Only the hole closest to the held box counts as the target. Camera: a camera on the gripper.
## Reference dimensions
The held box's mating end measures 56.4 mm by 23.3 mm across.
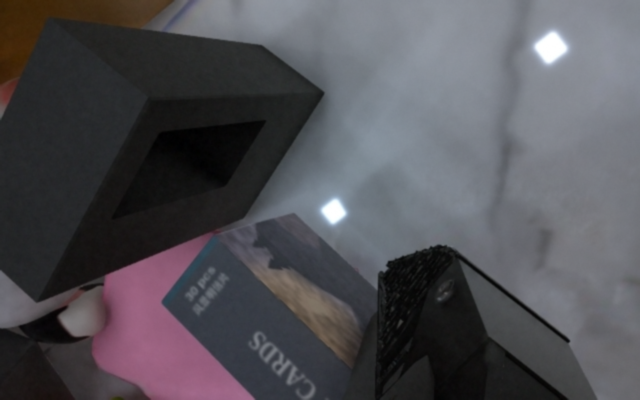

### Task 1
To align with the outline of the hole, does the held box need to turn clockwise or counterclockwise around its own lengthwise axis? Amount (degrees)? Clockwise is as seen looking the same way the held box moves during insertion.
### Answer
5.4 degrees counterclockwise

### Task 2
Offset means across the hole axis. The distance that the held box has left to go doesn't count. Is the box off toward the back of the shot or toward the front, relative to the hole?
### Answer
Toward the back

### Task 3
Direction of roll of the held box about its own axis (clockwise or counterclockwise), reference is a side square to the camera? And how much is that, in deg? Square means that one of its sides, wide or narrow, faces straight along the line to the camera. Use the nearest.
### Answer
23.4 degrees counterclockwise

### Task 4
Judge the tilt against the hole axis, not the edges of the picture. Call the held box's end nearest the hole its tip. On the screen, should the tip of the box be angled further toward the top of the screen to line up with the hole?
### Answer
No

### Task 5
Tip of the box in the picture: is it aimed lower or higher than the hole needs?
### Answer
higher

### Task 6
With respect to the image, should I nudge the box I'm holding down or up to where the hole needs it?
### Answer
up
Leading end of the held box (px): (234, 250)
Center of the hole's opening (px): (198, 163)
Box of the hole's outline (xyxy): [110, 119, 267, 220]
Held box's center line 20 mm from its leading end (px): (285, 300)
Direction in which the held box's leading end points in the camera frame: [-0.73, -0.66, 0.18]
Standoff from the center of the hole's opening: 23 mm
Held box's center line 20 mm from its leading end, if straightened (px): (289, 296)
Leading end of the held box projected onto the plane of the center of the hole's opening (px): (174, 200)
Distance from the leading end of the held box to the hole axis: 13 mm
